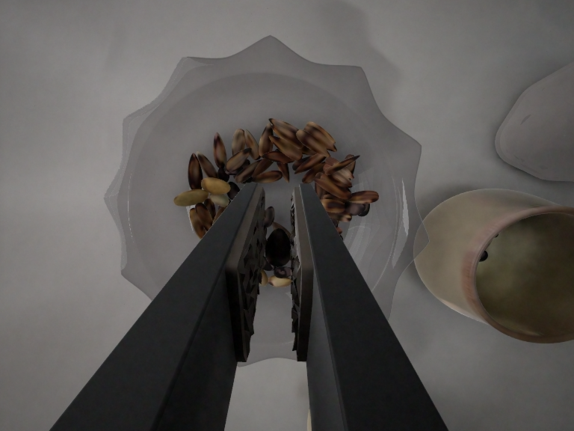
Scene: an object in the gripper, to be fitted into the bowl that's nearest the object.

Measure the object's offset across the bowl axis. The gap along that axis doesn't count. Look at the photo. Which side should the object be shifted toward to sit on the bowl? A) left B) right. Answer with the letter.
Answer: A

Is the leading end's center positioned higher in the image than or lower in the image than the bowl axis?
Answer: Lower

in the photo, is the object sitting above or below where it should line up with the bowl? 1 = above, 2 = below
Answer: 2

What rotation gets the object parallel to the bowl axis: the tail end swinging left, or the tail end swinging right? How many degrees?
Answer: Hard to tell from this view: somewhere between 34 degrees left and 5 degrees left. I'd look again from closer, or from another side.

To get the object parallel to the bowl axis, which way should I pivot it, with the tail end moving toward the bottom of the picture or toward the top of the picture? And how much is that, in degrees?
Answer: Can't tell exactly from this view: somewhere between 12 degrees down and 41 degrees down. I'd look again from closer, or from another side.

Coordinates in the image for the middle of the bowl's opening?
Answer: [252, 218]

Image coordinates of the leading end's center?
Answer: [278, 247]

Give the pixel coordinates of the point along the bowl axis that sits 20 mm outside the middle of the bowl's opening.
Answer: [240, 223]

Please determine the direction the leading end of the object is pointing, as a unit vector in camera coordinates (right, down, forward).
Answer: [-0.07, 0.23, 0.97]

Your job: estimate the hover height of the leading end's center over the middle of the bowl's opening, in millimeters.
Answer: 35.4

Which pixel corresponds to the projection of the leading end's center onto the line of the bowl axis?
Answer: [227, 230]

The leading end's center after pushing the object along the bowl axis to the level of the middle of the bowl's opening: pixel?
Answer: [289, 230]
